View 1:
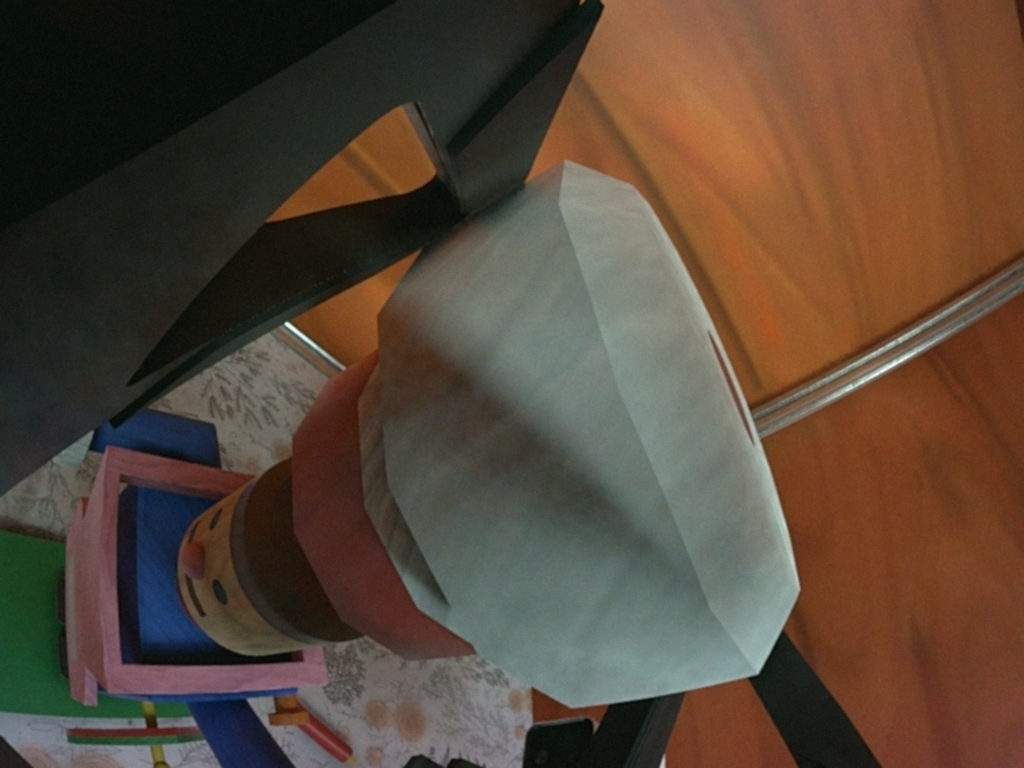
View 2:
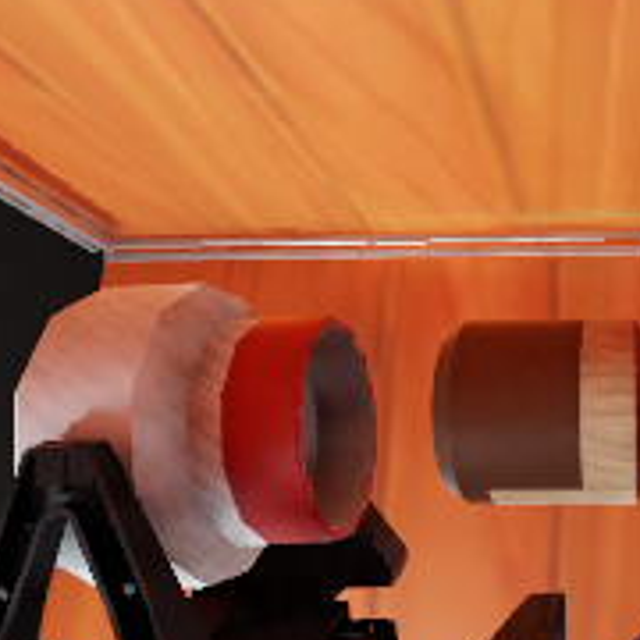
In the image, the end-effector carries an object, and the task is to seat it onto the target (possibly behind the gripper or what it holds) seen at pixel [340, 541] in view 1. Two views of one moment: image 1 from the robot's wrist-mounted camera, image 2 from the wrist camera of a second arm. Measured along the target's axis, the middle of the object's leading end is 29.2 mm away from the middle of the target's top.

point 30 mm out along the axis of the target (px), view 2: (334, 412)
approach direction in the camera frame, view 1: [-0.80, 0.44, 0.41]
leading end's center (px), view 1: (415, 508)
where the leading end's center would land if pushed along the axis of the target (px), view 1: (325, 546)
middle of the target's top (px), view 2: (452, 411)
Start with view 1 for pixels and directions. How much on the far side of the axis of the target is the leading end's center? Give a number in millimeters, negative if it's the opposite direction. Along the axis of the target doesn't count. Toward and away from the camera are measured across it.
-5
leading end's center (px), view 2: (342, 427)
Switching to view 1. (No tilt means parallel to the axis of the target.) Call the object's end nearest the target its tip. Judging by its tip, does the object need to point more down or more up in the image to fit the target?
down
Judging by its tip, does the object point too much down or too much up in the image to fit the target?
up
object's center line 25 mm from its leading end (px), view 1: (527, 469)
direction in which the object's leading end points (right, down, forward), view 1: [-0.82, 0.38, 0.42]
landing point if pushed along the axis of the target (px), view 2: (454, 426)
